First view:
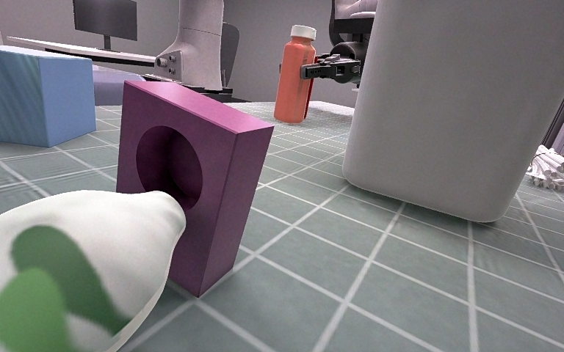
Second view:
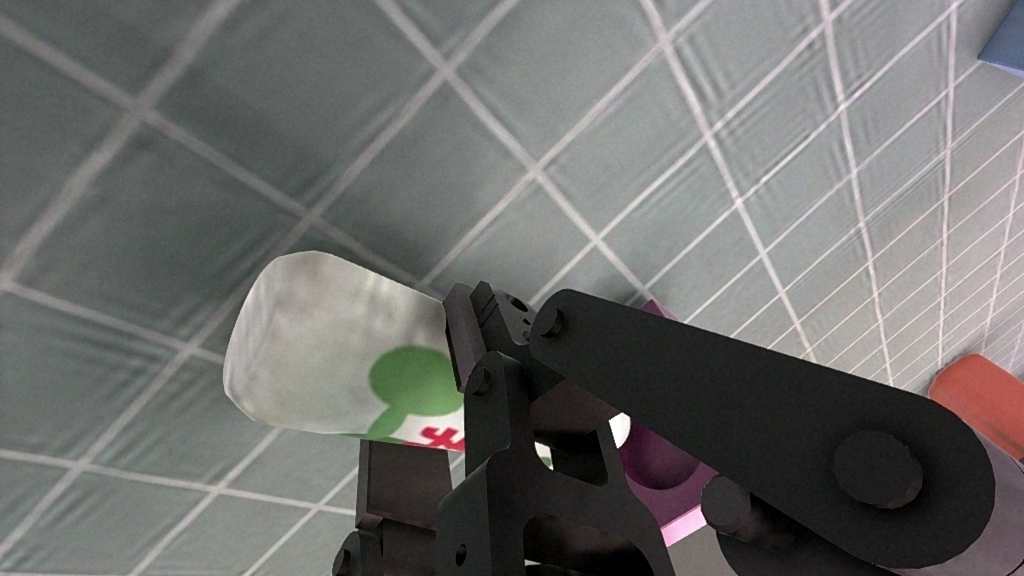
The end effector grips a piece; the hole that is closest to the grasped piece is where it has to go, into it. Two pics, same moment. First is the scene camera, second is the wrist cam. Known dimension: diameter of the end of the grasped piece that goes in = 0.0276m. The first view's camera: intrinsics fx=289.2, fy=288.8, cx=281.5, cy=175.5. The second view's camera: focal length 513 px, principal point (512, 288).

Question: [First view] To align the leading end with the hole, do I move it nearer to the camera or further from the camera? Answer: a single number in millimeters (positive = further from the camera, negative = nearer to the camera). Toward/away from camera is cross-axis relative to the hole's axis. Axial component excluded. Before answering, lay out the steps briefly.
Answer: The first view: leading end at (165, 213), hole at (167, 170)
The second view: leading end at (610, 425), hole at (656, 439)
Let g be the gap along the axis, d the offset away from the first view's camera, and s the offset downward in the first view
s ≈ 13.3 mm
In the first view it looks 4.8 mm out along the axis: 0.76 g + 0.65 d - 0.05 s = 4.8
In the second view it looks 1.1 mm across the axis (down is positive): -1.0 d + 0.04 s = 1.1
Solving: g = 7.7 mm, d = -0.6 mm
So: +0.6
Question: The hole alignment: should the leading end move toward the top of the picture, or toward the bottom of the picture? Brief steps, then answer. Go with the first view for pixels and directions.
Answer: Leading end at (165, 213), hole at (167, 170)
Gap along the axis ≈ 7.6 mm
Pushed straight in, it lands at (182, 205)
Its miss has a component of 38.1 px toward the bottom of the picture
Scale that way ≈ 2.86 px/mm
Offset = 38.1 / 2.86 = 13.3 mm
So: up
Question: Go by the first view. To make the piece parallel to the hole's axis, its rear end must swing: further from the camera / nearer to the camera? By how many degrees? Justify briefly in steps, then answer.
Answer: Leading end at (165, 213)
30 mm back along its center line: (79, 272)
If it were straight, that would be at (67, 257)
The difference has a component of 3.2 px nearer to the camera
At about 2.04 px/mm, that's 3.2 / 2.04 = 1.6 mm
Its rear end leans asin(1.6 / 30) = 3° that way, so its leading end points further from the camera
So: further, 3°
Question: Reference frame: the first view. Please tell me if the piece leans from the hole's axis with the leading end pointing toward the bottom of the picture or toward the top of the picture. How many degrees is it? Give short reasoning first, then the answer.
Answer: Leading end at (165, 213)
30 mm back along its center line: (79, 272)
If it were straight, that would be at (67, 257)
The difference has a component of 17.8 px toward the bottom of the picture
At about 4.16 px/mm, that's 17.8 / 4.16 = 4.3 mm
Its rear end leans asin(4.3 / 30) = 8° that way, so its leading end points toward the top of the picture
So: up, 8°
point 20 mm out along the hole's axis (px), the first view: (113, 186)
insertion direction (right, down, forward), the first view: [0.44, -0.24, 0.87]
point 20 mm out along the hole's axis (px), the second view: (627, 427)
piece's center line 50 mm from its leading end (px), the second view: (499, 393)
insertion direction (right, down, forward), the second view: [0.63, 0.37, 0.68]
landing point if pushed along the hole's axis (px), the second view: (621, 429)
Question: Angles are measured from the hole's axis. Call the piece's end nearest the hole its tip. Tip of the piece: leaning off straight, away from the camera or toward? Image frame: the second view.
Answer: Toward
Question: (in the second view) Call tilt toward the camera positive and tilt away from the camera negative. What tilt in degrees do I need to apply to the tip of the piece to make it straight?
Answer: -8°
